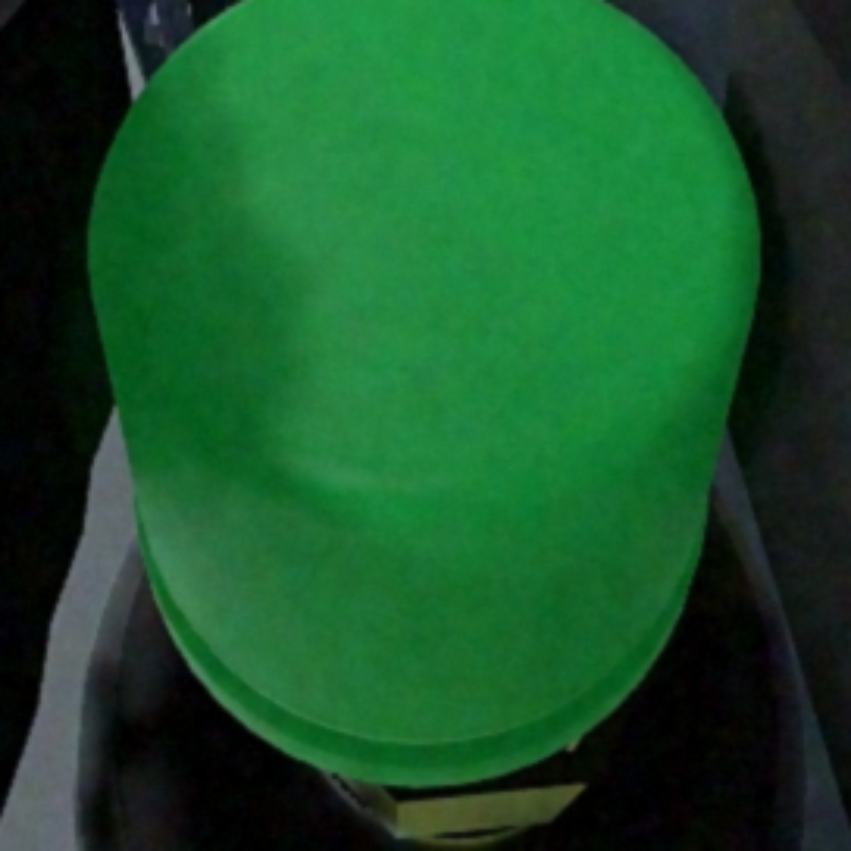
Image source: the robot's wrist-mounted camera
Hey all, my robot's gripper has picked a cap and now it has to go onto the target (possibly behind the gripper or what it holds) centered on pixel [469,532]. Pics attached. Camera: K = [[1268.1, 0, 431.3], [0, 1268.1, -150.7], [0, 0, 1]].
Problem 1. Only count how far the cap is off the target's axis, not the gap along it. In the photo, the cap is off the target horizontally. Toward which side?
The left side
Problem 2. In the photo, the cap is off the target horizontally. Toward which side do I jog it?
The right side
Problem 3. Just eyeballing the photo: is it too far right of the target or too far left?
It's too far left.
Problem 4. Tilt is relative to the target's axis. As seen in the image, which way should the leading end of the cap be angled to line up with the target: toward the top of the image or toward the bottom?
top
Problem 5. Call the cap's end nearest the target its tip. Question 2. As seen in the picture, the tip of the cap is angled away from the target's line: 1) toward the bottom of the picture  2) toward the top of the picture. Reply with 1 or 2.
1
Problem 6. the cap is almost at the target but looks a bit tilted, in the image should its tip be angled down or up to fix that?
its tip should be angled up.
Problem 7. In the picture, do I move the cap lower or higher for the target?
Move it lower in the picture.
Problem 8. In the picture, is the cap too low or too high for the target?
It's too high in the picture.
